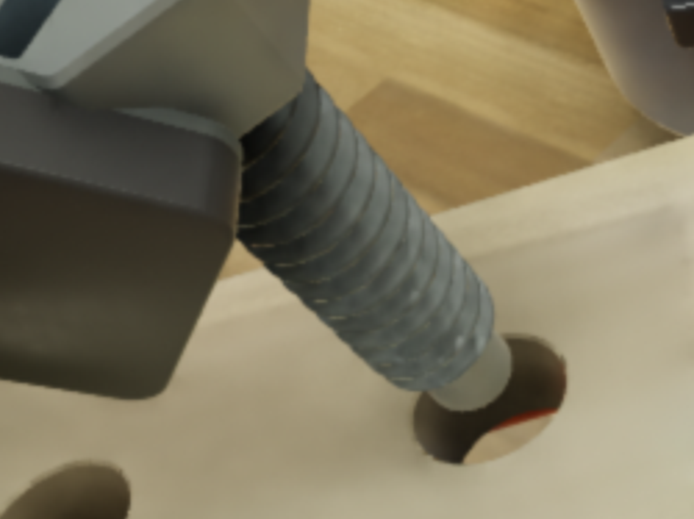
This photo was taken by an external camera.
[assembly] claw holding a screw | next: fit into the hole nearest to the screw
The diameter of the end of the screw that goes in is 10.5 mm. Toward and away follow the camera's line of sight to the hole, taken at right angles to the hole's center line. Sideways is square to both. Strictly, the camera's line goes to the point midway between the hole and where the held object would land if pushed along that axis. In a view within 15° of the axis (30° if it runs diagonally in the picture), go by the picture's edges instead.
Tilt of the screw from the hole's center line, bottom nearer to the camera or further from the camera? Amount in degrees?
11° further

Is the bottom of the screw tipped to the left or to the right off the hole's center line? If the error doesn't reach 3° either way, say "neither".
right

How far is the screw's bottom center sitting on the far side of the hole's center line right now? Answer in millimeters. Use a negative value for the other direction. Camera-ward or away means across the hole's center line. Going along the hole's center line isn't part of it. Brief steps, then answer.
Bottom at (473, 373), hole at (487, 397)
Gap along the axis ≈ 3.6 mm
Pushed straight in, it lands at (489, 401)
Its miss has a component of 4.3 px nearer to the camera
Scale that way ≈ 7.97 px/mm
Offset = 4.3 / 7.97 = 0.5 mm
So: -0.5

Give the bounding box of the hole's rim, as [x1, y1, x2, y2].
[411, 336, 564, 462]

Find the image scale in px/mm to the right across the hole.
11.8
